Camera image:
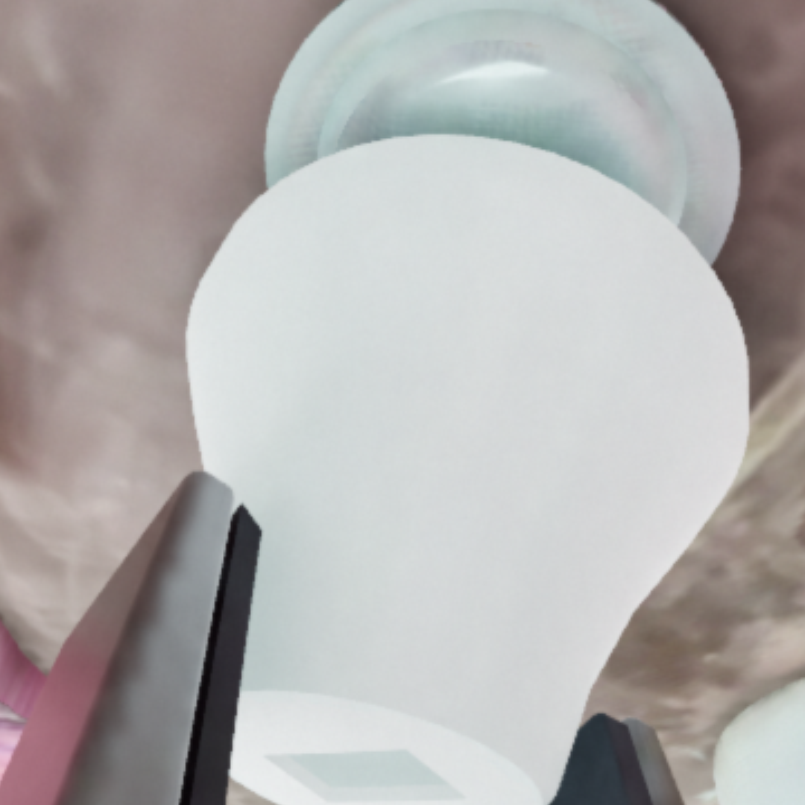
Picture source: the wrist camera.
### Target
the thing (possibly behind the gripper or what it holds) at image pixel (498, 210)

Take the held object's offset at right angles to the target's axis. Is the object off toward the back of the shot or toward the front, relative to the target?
Toward the back
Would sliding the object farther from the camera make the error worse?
Yes
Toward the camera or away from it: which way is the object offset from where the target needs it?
Away
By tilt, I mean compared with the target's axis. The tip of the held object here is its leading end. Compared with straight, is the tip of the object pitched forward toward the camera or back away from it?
The tip is pitched forward toward the camera.
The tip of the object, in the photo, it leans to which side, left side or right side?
right
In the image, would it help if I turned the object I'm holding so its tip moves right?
No
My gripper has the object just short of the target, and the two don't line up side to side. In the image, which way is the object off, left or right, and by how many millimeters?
Left, 1.3 mm
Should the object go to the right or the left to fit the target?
It should go to the right.
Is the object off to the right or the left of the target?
It's off to the left.
